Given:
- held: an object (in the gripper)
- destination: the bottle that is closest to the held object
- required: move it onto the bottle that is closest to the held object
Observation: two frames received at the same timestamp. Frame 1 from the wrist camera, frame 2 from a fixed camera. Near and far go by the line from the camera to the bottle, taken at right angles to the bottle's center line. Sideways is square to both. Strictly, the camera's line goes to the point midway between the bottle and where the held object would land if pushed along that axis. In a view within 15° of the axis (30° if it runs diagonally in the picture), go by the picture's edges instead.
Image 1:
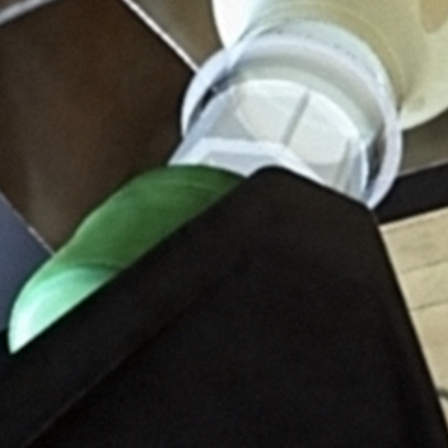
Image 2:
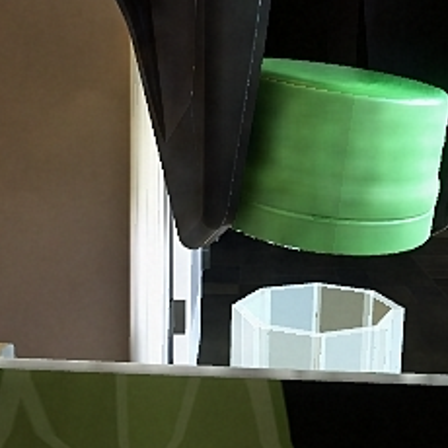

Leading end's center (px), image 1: [217, 287]
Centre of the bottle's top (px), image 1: [248, 223]
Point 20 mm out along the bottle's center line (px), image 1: [188, 350]
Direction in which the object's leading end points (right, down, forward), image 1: [0.39, -0.53, 0.76]
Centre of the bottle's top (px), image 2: [319, 307]
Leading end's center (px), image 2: [322, 216]
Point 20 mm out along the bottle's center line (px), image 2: [326, 141]
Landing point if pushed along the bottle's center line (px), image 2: [318, 307]
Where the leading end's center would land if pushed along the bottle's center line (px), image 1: [248, 221]
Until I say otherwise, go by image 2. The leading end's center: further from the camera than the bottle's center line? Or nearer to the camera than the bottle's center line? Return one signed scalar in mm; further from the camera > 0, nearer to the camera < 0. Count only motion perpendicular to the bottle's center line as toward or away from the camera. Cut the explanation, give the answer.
0
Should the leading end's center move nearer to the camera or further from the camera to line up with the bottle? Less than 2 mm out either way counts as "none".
none
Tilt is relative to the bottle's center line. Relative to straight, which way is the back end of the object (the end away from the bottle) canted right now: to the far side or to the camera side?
Camera side
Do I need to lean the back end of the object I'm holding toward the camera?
No.
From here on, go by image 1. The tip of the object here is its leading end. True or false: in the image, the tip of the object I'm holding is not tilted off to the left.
True
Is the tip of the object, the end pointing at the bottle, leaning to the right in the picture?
Yes
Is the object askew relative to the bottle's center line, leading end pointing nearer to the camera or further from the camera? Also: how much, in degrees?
Further, 1 degree
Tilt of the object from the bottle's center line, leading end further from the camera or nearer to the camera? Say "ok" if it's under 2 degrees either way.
ok
